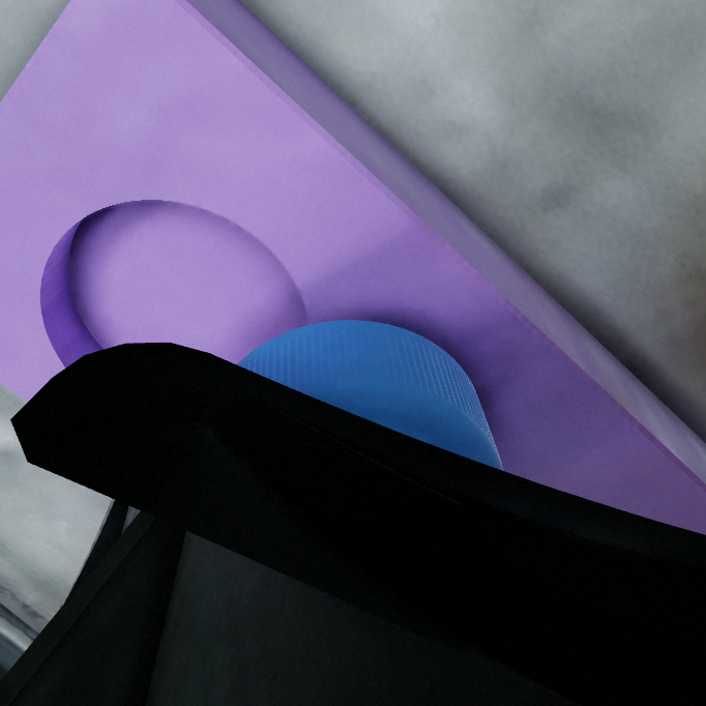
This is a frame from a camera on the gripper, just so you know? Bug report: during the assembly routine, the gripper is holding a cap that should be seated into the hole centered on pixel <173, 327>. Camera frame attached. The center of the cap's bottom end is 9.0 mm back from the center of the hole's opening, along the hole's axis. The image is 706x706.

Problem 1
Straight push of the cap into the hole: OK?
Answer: No. Tilt the cap's tail end 9° left and 5° to the far side, pivoting on its leading end. Move the cap 0.024 m left and 0.001 m to the near side. Then slide it straight in.
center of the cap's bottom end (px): (344, 439)
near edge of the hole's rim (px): (203, 208)
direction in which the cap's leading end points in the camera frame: [-0.05, -0.45, 0.89]
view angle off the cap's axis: 40°
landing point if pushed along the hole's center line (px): (351, 393)
